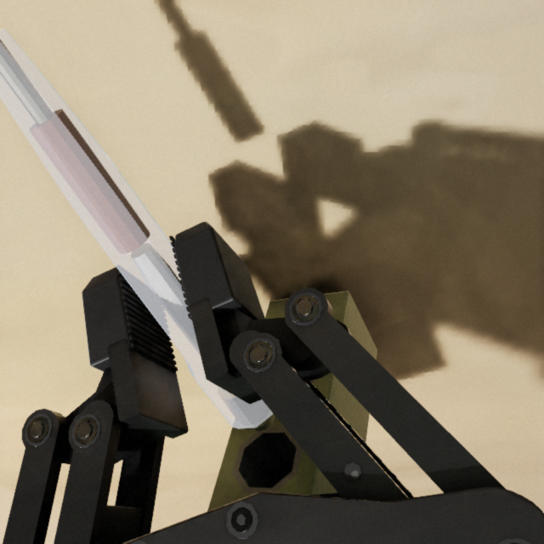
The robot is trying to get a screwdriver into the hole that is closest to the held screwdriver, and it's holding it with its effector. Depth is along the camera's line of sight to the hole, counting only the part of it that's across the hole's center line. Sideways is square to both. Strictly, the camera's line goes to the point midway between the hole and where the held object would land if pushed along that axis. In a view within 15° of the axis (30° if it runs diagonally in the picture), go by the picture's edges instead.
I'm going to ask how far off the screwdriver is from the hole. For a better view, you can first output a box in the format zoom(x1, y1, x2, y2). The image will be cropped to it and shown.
zoom(110, 250, 400, 540)
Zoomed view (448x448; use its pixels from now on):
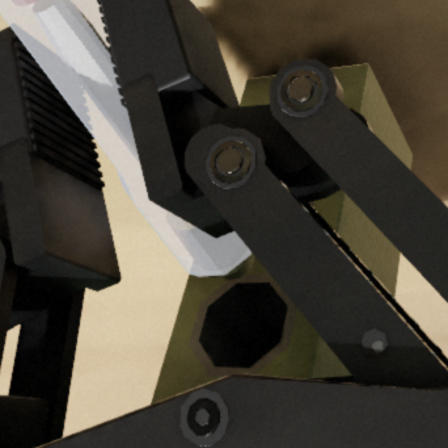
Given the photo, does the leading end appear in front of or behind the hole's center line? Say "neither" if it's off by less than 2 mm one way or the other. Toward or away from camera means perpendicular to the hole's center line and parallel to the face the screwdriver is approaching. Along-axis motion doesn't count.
Behind
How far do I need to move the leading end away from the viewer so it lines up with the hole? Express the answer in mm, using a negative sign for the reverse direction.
-2.8
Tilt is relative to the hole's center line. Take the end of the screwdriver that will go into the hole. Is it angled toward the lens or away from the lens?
Toward the lens
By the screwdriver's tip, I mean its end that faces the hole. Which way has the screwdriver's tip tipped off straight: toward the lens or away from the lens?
Toward the lens, by 6°.
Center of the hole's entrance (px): (242, 323)
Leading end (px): (238, 265)
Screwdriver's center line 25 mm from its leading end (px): (156, 152)
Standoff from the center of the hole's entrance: 7.6 mm
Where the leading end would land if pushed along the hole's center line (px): (258, 291)
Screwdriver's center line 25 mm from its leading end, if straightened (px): (161, 164)
